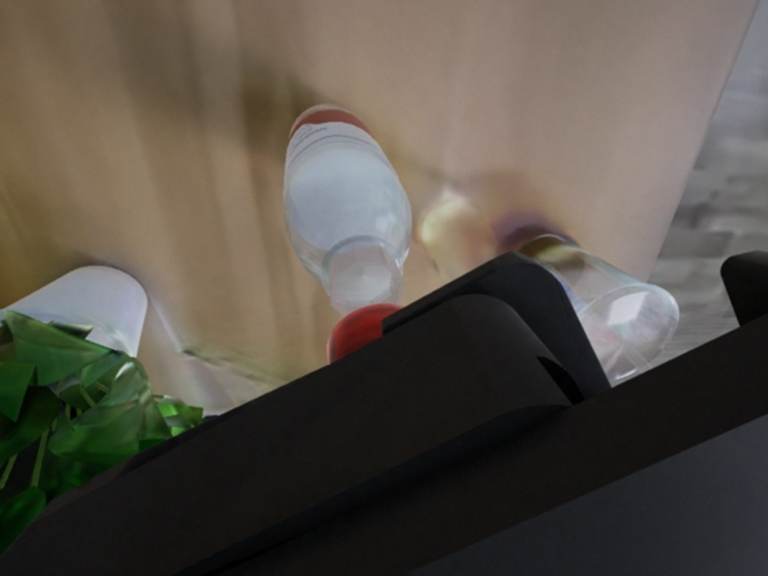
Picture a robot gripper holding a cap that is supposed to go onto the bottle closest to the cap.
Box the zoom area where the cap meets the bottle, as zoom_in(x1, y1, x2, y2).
zoom_in(210, 220, 430, 440)
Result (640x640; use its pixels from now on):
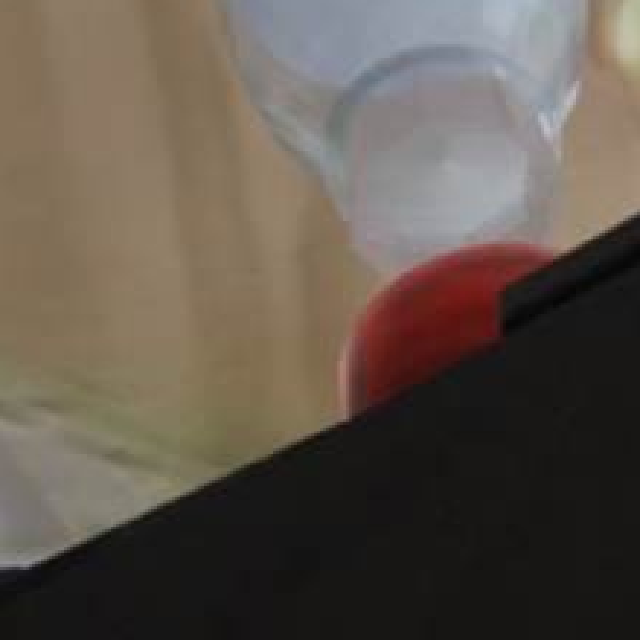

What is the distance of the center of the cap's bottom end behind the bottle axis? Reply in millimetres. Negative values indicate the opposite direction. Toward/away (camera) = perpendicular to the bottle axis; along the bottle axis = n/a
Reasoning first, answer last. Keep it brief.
Leading end at (496, 369), bottle at (457, 214)
Gap along the axis ≈ 27.3 mm
Pushed straight on, it lands at (459, 228)
Its miss has a component of 14.2 px away from the viewer
Scale that way ≈ 6.75 px/mm
Offset = 14.2 / 6.75 = 2.1 mm
Answer: 2.1

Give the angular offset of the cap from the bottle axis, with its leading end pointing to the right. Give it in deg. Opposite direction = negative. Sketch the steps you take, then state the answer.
Leading end at (496, 369)
10 mm back along its center line: (512, 434)
If it were straight, that would be at (513, 434)
The difference has a component of 0.9 px to the left
At about 10.16 px/mm, that's 0.9 / 10.16 = 0.1 mm
Its rear end leans asin(0.1 / 10) = 1° that way, so its leading end points to the right
Answer: 1

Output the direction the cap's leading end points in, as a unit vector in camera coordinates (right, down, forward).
[-0.16, -0.53, 0.84]

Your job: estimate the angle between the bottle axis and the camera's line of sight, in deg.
34

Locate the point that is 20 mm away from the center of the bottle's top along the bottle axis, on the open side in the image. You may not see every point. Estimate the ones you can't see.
(483, 312)

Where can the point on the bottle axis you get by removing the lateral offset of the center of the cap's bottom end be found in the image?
(493, 354)

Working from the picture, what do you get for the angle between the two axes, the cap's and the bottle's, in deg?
1
